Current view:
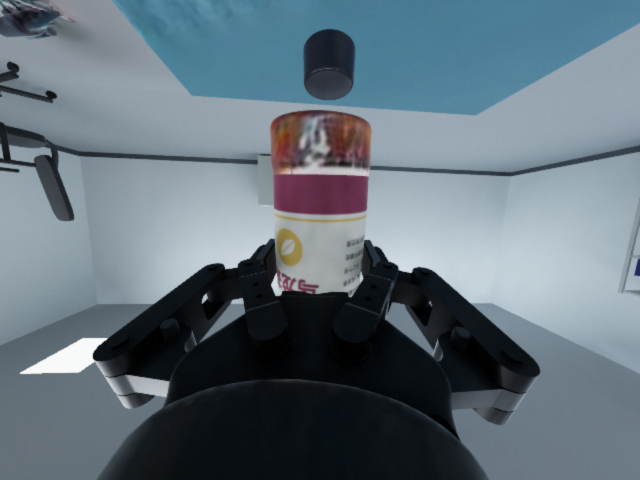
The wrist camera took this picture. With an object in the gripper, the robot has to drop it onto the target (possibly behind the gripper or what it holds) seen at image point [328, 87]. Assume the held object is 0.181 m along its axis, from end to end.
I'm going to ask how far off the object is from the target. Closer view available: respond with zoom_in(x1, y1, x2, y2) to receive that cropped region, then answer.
zoom_in(160, 50, 450, 340)
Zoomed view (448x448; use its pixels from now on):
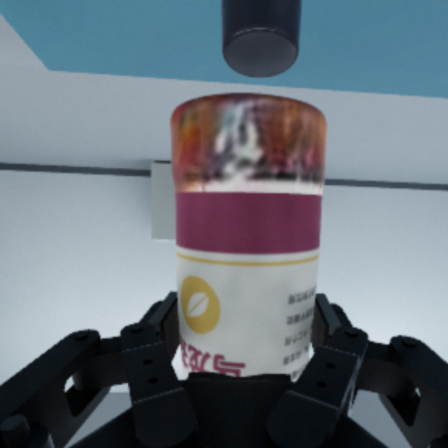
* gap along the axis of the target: 0.0204 m

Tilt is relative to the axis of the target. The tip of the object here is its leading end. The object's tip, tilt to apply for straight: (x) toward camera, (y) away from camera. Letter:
y

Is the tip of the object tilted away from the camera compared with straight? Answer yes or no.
no
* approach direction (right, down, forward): [0.03, -0.99, -0.13]
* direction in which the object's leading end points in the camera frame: [0.02, -0.96, -0.29]

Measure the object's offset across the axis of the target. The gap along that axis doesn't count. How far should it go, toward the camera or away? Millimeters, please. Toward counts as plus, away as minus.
+1.6 mm

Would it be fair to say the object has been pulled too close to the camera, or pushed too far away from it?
pushed

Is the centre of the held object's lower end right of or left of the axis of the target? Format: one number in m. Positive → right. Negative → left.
-0.0040
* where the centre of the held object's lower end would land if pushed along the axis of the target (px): [250, 60]
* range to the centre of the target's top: 15.0 cm
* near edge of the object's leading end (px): [248, 87]
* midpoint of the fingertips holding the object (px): [247, 310]
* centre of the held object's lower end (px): [248, 114]
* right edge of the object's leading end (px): [321, 115]
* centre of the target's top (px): [260, 57]
